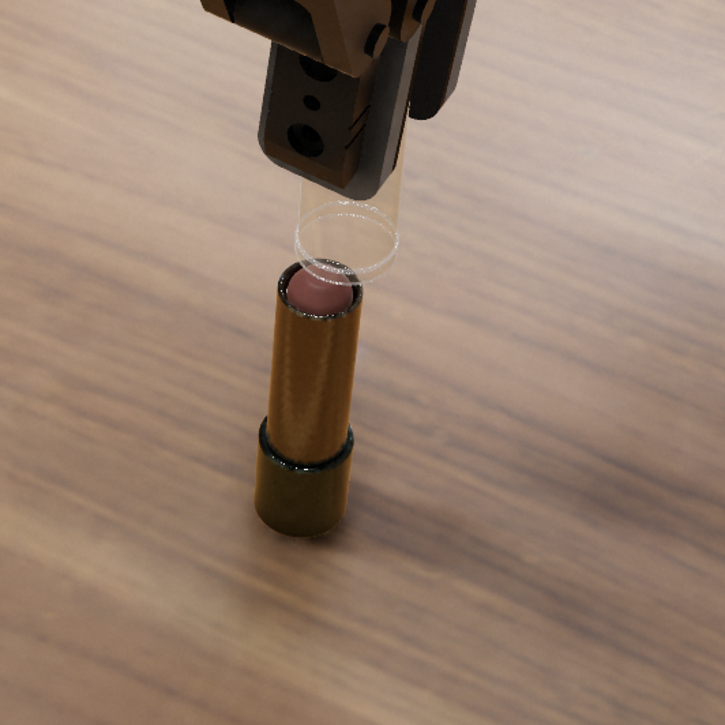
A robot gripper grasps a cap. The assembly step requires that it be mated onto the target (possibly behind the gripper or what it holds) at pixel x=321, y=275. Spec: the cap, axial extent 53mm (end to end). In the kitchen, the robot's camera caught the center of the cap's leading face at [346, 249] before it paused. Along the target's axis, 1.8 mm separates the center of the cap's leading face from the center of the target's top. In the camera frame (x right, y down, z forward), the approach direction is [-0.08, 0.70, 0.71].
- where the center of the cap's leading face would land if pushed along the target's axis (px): [345, 256]
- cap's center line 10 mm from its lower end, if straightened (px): [350, 207]
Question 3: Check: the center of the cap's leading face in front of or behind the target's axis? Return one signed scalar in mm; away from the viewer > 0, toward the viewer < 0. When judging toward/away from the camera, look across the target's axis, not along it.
+5.1
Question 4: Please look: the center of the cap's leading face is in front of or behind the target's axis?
behind
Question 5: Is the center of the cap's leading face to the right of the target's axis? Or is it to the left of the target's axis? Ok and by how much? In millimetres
3.7 mm right
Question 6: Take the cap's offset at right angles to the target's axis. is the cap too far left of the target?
no
